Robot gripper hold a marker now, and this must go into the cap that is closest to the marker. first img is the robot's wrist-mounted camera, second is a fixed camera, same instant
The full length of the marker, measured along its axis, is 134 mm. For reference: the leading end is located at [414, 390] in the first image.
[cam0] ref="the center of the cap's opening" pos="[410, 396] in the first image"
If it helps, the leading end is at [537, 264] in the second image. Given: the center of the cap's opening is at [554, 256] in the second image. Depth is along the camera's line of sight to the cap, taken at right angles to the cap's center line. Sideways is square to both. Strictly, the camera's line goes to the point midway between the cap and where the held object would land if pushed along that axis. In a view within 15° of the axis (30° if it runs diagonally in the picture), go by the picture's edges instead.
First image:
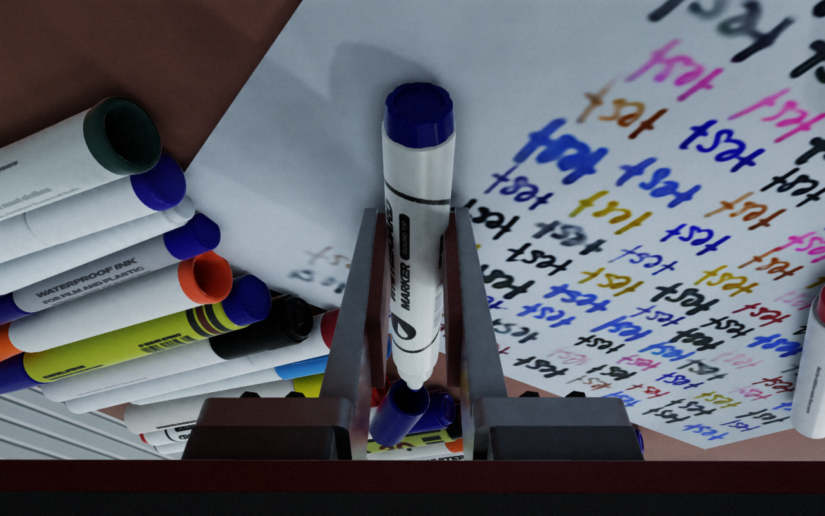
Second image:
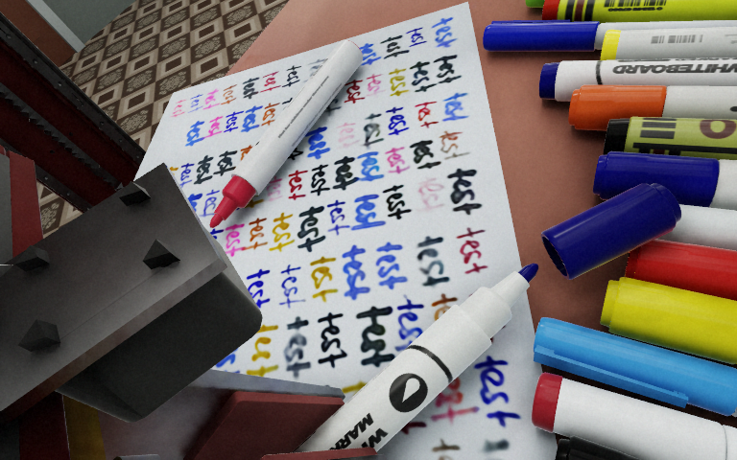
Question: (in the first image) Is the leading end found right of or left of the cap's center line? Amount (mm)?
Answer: 0.1 mm right
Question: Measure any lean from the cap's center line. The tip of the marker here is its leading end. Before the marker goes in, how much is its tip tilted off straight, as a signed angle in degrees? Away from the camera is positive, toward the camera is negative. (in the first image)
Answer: +10°
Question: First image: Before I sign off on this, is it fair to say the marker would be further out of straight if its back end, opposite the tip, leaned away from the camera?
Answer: No
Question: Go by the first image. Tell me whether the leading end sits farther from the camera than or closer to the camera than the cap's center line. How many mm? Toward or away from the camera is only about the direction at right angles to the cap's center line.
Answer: 0.1 mm farther
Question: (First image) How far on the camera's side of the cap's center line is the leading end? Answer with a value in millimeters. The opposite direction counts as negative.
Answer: -0.1
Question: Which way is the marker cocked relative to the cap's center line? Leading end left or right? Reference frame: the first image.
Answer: right
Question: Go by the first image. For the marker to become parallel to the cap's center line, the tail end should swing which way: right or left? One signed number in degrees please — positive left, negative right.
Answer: -15
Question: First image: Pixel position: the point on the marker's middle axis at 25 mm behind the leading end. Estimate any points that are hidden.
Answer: [415, 357]
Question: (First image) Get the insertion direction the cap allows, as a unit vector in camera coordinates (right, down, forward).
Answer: [-0.32, 0.59, 0.74]
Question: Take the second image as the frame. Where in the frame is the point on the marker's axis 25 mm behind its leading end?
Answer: [477, 319]
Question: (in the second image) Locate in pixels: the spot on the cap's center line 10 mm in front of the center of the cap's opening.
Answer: [523, 271]
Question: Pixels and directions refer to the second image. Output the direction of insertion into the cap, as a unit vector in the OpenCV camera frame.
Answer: [0.87, -0.46, -0.16]
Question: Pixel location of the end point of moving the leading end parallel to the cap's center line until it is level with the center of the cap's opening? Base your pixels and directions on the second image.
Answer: [554, 256]
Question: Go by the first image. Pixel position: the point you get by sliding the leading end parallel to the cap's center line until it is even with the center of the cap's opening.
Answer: [410, 396]
